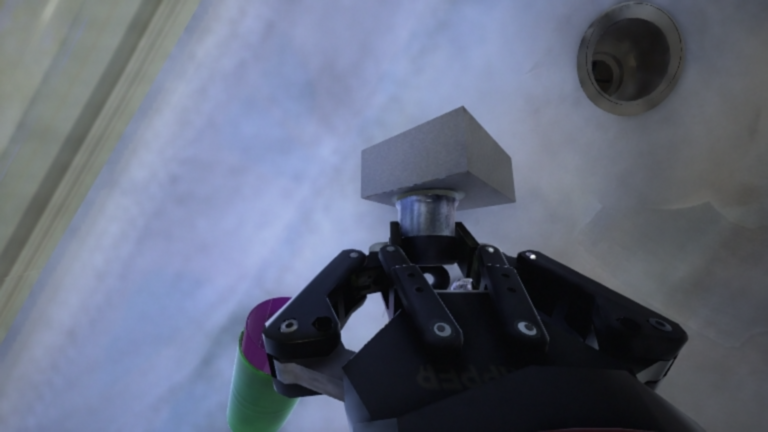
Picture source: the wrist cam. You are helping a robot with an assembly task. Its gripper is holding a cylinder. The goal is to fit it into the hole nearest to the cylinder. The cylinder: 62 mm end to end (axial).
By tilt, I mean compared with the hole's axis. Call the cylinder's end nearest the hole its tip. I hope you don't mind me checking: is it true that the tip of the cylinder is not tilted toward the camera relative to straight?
Yes
